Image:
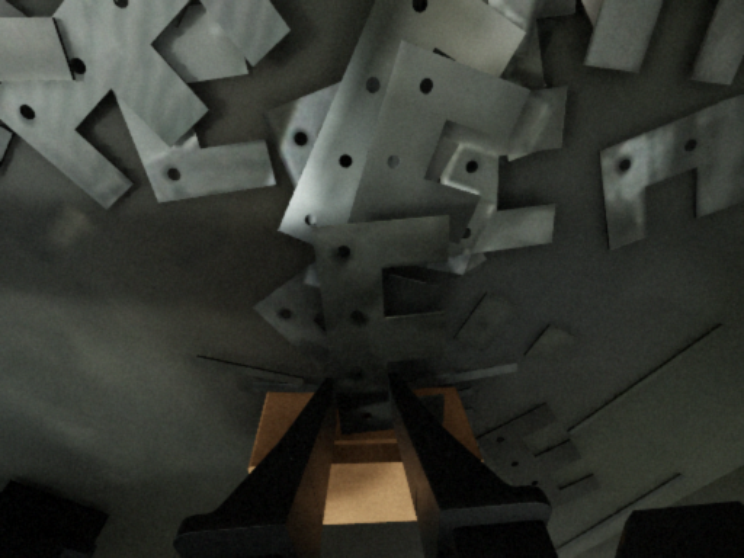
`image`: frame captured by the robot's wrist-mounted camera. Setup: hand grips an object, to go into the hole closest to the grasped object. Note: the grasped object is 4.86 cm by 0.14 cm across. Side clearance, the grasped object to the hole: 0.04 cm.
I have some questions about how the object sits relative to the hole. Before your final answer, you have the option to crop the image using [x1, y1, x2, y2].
[220, 190, 550, 520]
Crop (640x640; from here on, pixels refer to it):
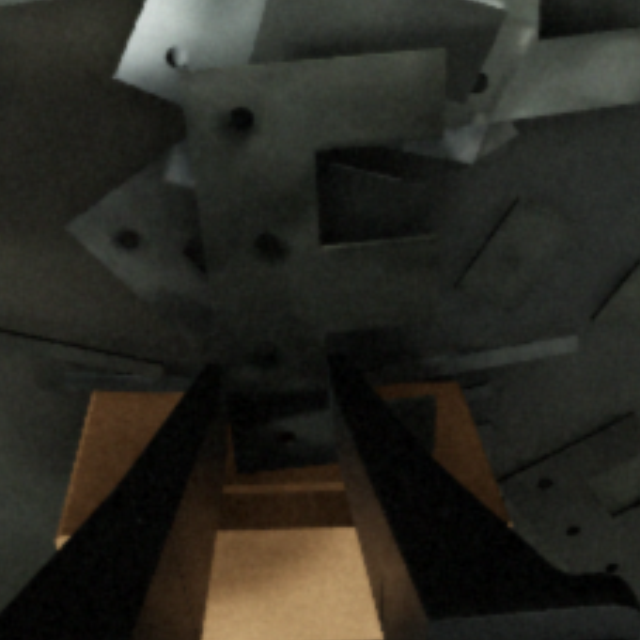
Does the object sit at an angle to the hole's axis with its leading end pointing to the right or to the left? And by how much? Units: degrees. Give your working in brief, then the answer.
Leading end at (336, 461)
50 mm back along its center line: (326, 294)
If it were straight, that would be at (351, 294)
The difference has a component of 24.7 px to the left
At about 4.7 px/mm, that's 24.7 / 4.7 = 5.3 mm
Its back end leans asin(5.3 / 50) = 6° that way, so its leading end points to the right
Final answer: Right, 6°
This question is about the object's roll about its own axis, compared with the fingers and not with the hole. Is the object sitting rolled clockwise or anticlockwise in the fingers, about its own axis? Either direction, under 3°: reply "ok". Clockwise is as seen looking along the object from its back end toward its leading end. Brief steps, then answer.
Across its leading end, its midline runs from (236, 472) to (434, 450)
Square in the fingers, that would run from (236, 470) to (434, 452)
So it's rolled about 1° anticlockwise
Final answer: ok
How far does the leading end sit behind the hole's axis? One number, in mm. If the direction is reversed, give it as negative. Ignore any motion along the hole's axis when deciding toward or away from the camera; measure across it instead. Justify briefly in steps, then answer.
Leading end at (336, 461), hole at (322, 486)
Gap along the axis ≈ 6.4 mm
Pushed straight in, it lands at (334, 479)
Its miss has a component of 8.4 px away from the viewer
Scale that way ≈ 3.35 px/mm
Offset = 8.4 / 3.35 = 2.5 mm
Final answer: 2.5
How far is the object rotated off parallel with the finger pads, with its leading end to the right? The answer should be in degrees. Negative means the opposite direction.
0
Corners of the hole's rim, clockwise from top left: (221, 485), (420, 480), (422, 487), (221, 493)
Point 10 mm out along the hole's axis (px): (324, 457)
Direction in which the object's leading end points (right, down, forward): [0.07, 0.89, 0.45]
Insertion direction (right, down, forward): [-0.04, 0.89, 0.45]
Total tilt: 6°
